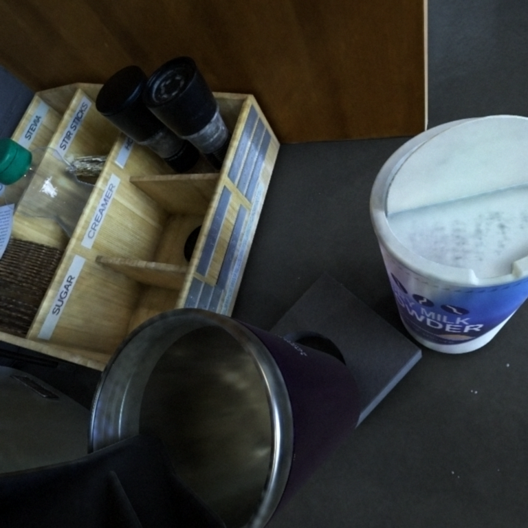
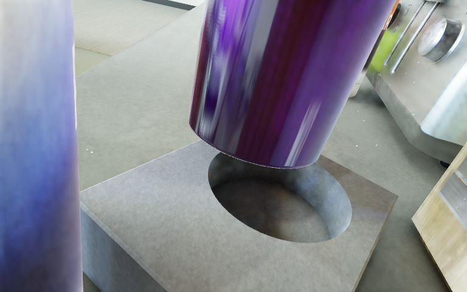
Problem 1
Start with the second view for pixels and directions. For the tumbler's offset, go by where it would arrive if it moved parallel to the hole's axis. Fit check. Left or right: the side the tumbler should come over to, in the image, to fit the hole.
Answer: Right

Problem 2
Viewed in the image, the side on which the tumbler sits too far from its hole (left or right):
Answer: Left

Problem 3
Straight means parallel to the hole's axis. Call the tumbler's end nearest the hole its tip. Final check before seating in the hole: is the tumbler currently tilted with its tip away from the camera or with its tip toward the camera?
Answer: It is tilted with its tip 6° toward the camera.

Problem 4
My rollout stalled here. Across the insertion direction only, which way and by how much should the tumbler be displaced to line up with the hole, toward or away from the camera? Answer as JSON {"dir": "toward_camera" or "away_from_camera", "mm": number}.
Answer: {"dir": "toward_camera", "mm": 11.1}

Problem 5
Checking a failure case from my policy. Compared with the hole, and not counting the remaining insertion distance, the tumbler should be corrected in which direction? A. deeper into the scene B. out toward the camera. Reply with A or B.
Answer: B

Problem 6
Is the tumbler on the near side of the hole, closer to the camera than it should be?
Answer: No
